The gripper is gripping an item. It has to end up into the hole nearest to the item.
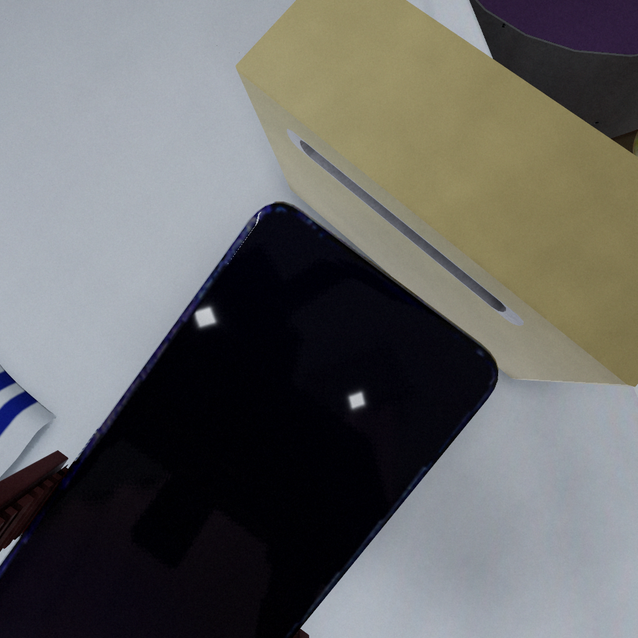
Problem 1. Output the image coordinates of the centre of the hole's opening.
x=396, y=222
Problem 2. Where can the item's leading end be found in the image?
x=392, y=277
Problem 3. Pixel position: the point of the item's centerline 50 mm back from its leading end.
x=274, y=431
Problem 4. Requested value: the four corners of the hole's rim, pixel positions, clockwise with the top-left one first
x=298, y=136, x=509, y=309, x=499, y=313, x=302, y=151
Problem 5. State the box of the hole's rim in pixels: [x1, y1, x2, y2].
[298, 136, 509, 313]
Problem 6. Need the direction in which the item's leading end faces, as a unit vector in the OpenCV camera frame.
[0.60, -0.80, -0.09]
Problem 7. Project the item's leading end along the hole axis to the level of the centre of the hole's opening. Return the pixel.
x=432, y=234
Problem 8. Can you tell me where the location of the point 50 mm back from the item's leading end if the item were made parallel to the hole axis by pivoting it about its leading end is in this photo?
x=256, y=424
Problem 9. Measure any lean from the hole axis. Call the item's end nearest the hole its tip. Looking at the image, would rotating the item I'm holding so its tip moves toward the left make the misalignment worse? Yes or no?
Yes
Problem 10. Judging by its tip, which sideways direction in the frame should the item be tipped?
Right
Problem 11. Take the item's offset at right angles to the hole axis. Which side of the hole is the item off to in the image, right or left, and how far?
Right, 9 mm
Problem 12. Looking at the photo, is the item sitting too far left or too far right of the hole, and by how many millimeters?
Too far right, 9 mm
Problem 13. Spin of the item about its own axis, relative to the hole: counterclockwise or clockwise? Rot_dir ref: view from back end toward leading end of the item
Clockwise
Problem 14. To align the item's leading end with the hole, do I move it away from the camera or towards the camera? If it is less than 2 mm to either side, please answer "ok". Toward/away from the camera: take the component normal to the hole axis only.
Away
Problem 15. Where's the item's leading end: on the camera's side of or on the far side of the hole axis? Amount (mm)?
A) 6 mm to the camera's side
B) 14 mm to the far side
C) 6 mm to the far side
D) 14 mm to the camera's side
D
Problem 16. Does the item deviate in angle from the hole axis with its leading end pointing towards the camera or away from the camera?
Towards
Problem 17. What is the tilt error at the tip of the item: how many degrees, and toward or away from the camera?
5° toward the camera
